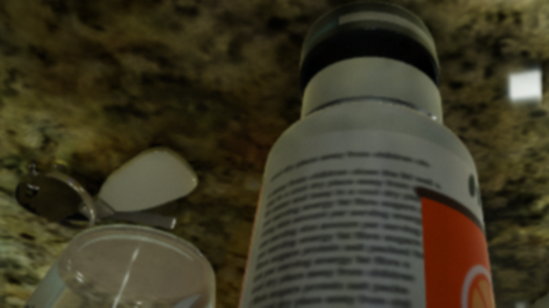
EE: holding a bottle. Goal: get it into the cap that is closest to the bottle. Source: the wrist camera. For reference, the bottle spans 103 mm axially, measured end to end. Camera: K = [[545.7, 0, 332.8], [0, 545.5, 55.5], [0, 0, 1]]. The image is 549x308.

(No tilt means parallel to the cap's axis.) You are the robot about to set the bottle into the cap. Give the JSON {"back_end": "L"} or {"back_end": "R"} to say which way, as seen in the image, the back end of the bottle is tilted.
{"back_end": "L"}
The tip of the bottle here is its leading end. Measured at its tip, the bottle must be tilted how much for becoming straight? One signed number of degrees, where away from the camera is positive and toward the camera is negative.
+6°
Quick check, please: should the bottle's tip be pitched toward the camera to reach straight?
No
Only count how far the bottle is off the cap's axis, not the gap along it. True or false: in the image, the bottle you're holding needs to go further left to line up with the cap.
True
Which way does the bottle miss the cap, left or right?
right
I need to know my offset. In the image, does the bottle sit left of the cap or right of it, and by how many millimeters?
Right of it, 0.7 mm
